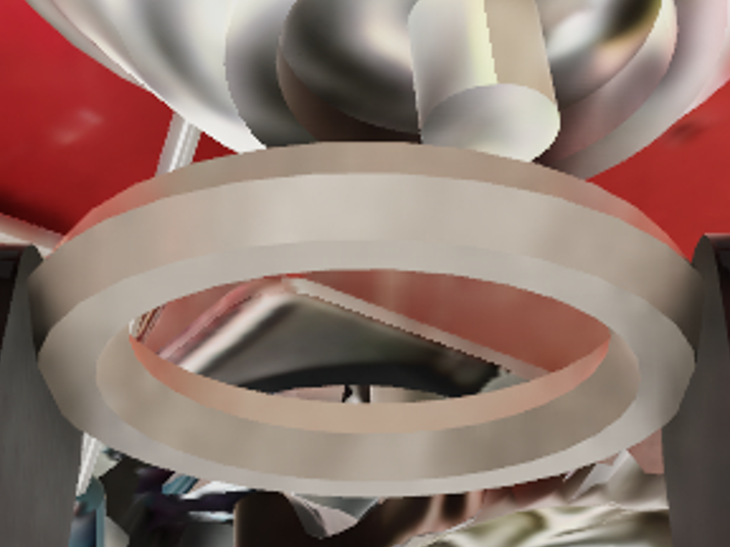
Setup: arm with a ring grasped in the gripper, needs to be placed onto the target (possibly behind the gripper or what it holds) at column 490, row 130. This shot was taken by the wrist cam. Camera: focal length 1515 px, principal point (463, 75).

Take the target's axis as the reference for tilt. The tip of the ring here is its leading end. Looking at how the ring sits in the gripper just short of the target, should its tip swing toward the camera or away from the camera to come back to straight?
Its tip should swing 7° away from the camera.
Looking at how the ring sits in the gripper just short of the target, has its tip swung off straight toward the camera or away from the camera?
Its tip has swung 7° toward the camera.
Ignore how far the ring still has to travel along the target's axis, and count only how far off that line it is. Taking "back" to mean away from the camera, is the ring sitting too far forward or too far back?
too far back
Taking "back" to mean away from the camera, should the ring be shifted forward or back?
forward
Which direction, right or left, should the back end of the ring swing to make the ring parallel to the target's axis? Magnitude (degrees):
right, 6°
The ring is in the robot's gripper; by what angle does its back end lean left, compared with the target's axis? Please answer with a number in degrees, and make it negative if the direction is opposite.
+6
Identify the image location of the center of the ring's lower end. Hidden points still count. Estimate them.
(372, 305)
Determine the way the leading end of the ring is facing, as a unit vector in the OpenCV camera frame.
[-0.02, -0.83, 0.56]
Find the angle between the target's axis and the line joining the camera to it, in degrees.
51°
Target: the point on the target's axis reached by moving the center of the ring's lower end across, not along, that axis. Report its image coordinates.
(498, 179)
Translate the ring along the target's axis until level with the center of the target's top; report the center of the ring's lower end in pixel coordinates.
(368, 257)
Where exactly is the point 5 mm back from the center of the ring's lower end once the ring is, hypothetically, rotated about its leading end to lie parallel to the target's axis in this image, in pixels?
(378, 376)
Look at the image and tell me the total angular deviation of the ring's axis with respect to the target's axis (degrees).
9°
